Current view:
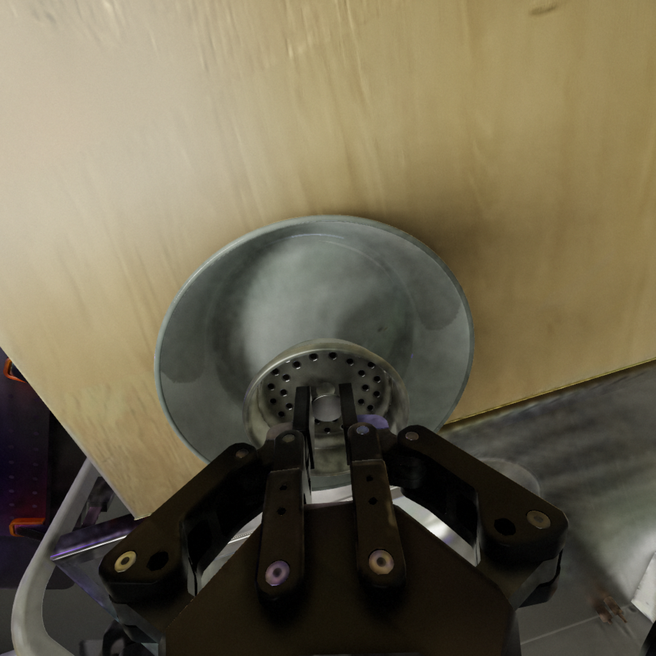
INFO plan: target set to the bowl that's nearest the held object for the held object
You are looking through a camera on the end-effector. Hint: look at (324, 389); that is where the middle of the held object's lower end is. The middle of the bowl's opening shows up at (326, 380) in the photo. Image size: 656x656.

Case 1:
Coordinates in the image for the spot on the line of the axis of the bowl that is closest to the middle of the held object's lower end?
(328, 386)

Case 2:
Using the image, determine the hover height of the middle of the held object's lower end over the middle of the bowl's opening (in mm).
6.1

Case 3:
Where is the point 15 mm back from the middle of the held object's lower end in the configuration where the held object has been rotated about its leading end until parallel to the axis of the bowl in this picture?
(329, 406)

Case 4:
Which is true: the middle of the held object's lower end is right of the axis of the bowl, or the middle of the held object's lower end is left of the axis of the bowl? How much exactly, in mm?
2.2 mm left

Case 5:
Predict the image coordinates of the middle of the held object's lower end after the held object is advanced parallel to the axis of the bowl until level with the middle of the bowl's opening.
(322, 382)

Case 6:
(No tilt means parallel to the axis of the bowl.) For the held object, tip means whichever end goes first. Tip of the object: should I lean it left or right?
Left.

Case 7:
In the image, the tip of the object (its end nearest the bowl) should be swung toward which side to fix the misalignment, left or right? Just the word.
left

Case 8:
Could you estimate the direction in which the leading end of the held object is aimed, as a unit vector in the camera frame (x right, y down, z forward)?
[-0.05, -0.46, 0.88]

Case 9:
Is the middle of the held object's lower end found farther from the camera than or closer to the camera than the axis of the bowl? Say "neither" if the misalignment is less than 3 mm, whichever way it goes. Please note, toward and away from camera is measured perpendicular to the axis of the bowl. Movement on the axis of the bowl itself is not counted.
neither
